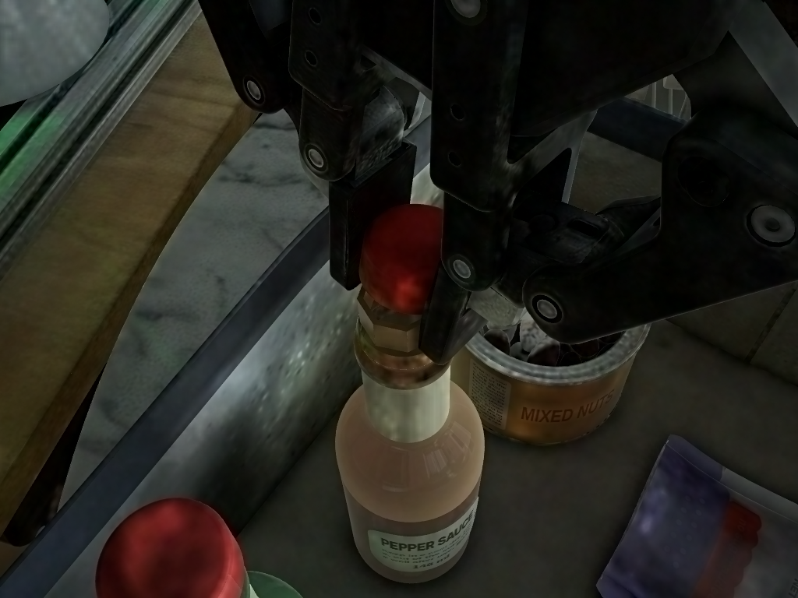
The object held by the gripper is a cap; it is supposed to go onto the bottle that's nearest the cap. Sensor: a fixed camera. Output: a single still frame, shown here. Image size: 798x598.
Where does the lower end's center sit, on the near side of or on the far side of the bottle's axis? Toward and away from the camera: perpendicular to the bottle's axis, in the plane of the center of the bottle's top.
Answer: Far side
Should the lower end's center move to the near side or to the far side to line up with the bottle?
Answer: Near side
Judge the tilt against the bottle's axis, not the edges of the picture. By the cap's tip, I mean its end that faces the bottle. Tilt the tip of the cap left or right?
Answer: Right
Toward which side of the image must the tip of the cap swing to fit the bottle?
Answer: Right
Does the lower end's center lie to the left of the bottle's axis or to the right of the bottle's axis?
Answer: Right
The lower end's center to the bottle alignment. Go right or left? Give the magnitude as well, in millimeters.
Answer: 3 mm left
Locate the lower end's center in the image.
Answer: x=413, y=274
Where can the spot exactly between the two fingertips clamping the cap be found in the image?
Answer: x=409, y=298
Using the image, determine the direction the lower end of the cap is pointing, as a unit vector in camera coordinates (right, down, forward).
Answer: [-0.07, 0.58, 0.81]
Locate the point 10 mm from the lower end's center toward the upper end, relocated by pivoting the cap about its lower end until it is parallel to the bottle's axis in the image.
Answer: x=412, y=248
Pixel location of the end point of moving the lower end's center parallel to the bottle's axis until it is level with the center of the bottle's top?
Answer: x=413, y=279
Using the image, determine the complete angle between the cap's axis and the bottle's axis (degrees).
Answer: 6.0
